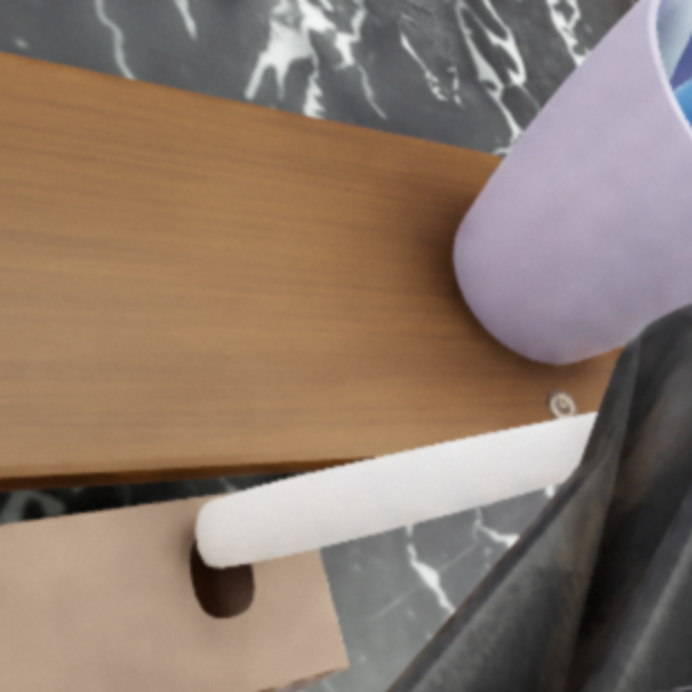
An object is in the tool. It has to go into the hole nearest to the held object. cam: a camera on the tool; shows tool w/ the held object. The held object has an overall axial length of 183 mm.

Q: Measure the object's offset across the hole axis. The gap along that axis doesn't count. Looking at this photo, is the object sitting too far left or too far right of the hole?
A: It's sitting too far left.
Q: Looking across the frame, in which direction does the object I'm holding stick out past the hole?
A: To the left.
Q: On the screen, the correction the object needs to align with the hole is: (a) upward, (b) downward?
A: (b) downward
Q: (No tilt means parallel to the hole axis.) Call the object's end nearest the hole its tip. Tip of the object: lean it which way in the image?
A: Right
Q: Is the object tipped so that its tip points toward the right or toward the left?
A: Its tip points toward the left.
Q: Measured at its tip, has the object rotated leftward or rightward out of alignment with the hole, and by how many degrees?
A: Leftward, 14°
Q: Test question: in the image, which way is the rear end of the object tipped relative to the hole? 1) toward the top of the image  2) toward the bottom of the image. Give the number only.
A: 2
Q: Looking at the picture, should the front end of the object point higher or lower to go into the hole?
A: lower
